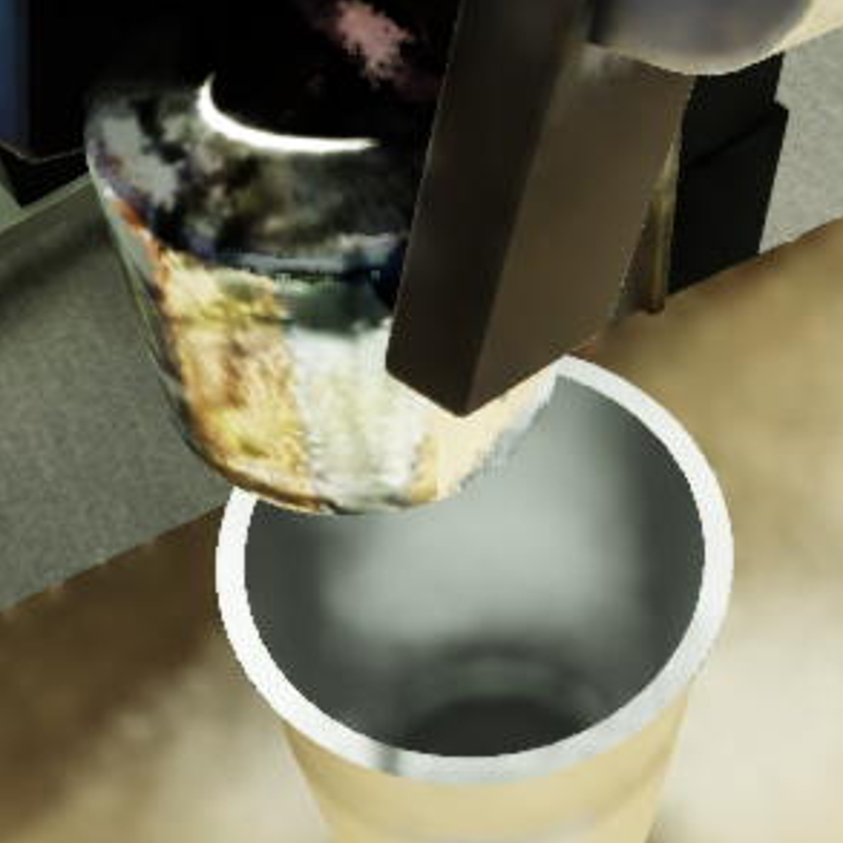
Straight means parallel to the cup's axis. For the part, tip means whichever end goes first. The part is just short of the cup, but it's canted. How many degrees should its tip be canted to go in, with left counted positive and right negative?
-3°

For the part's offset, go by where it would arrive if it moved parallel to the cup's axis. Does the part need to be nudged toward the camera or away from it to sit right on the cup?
Toward it

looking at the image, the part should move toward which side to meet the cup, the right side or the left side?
the right side

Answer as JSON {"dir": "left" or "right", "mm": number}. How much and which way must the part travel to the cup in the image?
{"dir": "right", "mm": 8.9}

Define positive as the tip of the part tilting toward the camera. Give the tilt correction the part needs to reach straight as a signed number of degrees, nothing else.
-2
